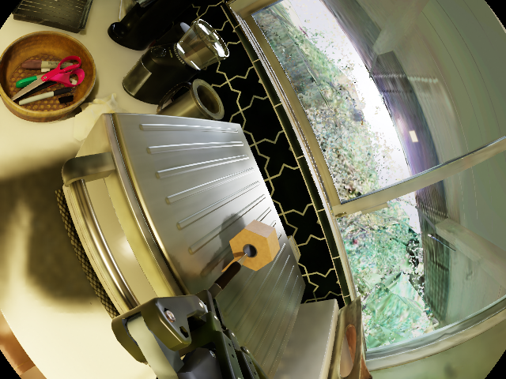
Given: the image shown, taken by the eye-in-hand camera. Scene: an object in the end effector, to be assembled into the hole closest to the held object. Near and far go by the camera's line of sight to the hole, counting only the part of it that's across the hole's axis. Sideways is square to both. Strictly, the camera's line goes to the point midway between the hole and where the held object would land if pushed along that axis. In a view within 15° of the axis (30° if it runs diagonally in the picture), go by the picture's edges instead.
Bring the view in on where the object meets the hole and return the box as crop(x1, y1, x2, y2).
crop(190, 220, 290, 320)
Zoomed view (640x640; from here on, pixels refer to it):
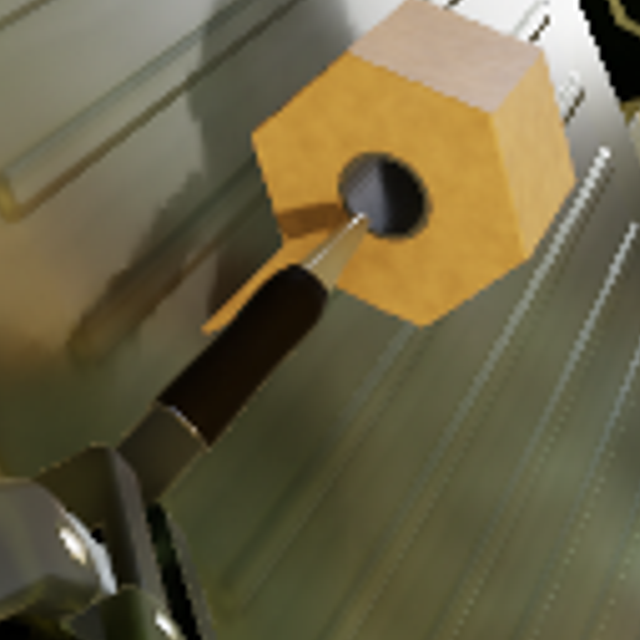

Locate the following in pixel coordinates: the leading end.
[364, 218]

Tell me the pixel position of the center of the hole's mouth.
[384, 197]

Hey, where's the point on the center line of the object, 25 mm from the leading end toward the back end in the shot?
[272, 323]

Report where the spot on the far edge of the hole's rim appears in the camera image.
[361, 222]

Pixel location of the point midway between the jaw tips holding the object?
[84, 524]

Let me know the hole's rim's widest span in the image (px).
87

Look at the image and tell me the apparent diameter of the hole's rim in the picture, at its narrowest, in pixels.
69

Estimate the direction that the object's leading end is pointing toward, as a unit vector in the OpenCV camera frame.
[0.54, -0.45, 0.71]

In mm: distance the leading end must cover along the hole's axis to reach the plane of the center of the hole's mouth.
4.2 mm

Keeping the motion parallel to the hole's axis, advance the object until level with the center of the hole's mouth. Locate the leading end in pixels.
[374, 206]

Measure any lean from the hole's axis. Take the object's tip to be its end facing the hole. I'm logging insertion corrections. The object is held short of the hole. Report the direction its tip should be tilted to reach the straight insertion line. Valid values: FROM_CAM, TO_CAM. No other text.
FROM_CAM

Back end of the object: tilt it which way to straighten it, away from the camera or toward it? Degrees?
Toward the camera, 20°

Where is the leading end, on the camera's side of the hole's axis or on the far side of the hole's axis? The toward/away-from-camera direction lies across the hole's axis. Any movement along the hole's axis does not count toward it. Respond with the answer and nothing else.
far side

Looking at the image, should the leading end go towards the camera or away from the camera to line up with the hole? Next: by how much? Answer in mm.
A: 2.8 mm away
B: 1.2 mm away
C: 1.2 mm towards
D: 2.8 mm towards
D
